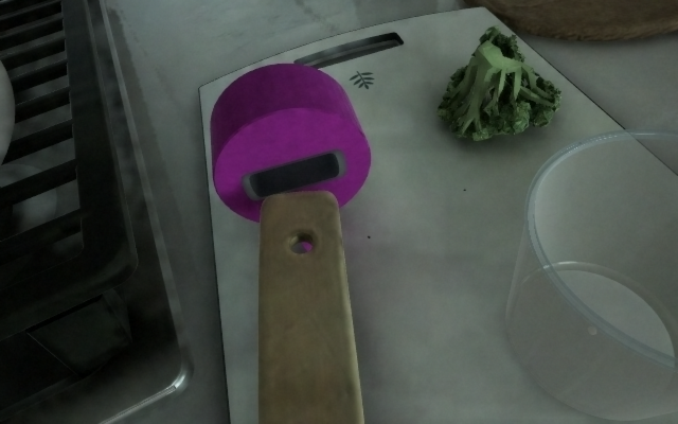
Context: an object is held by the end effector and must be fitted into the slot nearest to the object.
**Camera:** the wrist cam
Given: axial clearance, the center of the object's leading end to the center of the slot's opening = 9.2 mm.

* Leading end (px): (299, 194)
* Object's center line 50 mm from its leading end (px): (306, 344)
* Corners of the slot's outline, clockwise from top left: (246, 176), (335, 151), (341, 175), (257, 198)
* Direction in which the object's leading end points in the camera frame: [-0.09, -0.84, 0.54]
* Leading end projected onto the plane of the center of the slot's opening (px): (294, 175)
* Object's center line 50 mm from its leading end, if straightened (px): (331, 333)
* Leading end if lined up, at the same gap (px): (299, 194)
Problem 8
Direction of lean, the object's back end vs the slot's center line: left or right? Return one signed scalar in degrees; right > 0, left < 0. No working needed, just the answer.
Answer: -8
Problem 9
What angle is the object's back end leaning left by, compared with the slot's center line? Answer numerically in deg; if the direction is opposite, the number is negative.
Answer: 8
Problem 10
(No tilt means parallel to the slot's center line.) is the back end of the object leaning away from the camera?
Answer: yes
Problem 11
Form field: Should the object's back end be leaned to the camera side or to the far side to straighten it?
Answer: The back end should be leaned 6° to the camera side.
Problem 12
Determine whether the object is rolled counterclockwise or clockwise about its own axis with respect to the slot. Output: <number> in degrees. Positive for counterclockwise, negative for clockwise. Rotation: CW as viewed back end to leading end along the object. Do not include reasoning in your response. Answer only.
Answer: -7
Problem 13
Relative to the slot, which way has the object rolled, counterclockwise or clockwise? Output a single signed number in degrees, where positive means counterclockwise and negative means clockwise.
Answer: -7
